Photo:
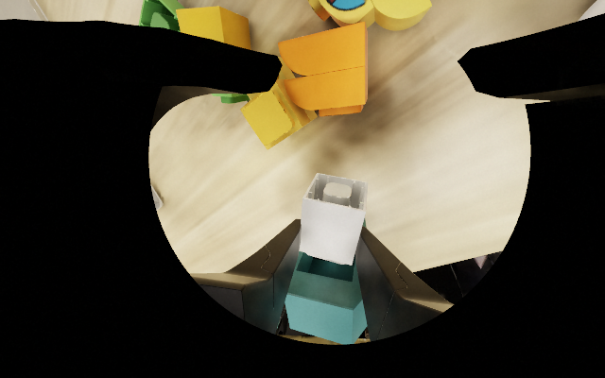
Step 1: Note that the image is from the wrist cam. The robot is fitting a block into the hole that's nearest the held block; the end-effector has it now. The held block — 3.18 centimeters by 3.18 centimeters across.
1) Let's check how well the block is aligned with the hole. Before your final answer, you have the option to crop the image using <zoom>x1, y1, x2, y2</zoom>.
<zoom>240, 140, 410, 310</zoom>
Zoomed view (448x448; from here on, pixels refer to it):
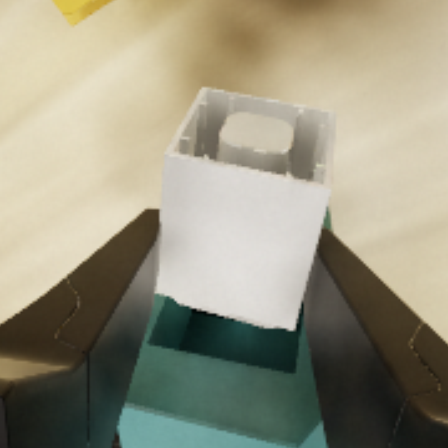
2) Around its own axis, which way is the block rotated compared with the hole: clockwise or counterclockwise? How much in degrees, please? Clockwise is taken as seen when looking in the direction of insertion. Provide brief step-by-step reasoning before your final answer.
Across its leading end, its midline runs from (182, 263) to (286, 290)
Matched to the hole, that would run from (182, 263) to (285, 291)
So it's rolled about 1° counterclockwise
Final answer: Counterclockwise, 1°
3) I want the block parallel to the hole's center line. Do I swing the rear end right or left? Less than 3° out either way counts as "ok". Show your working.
Leading end at (233, 276)
30 mm back along its center line: (249, 180)
If it were straight, that would be at (229, 176)
The difference has a component of 19.5 px right
At about 4.49 px/mm, that's 19.5 / 4.49 = 4.3 mm
Its rear end leans asin(4.3 / 30) = 8° that way, so its leading end points left
Final answer: Left
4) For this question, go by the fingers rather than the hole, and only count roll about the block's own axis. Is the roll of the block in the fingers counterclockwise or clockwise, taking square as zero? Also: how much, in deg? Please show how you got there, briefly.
Across its leading end, its midline runs from (182, 263) to (286, 290)
Square in the fingers, that would run from (181, 269) to (286, 283)
So it's rolled about 10° clockwise
Final answer: Clockwise, 10°
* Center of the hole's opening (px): (232, 303)
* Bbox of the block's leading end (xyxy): [167, 230, 291, 333]
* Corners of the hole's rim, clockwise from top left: (186, 249), (308, 267), (295, 374), (146, 344)
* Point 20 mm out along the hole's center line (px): (230, 242)
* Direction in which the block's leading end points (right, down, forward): [-0.05, 0.86, 0.51]
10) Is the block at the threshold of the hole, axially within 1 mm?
No
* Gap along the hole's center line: 8.9 mm
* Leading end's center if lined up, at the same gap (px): (231, 277)
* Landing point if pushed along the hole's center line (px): (234, 302)
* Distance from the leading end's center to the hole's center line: 0.4 mm
